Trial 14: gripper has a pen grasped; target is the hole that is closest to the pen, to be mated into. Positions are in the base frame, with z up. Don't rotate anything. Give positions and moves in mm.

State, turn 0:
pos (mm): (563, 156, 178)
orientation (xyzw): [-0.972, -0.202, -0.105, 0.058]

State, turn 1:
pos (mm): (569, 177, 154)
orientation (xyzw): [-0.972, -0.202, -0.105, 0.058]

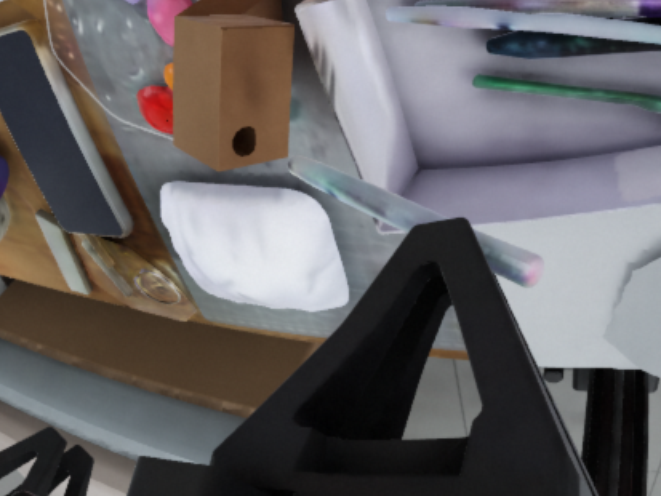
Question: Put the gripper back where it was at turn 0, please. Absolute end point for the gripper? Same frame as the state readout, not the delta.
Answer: (563, 156, 178)
